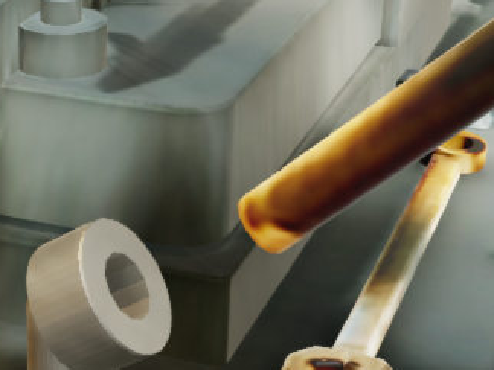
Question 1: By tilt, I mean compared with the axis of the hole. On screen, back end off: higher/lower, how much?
Higher, 10°
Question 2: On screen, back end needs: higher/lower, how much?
Lower, 10°
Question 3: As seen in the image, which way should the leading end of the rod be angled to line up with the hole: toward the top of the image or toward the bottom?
top
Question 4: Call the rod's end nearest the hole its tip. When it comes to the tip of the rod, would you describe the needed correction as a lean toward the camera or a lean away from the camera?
Toward
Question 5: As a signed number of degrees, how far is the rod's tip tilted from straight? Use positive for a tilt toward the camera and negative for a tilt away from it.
-2°
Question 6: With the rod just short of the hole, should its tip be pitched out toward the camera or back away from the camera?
Out toward the camera
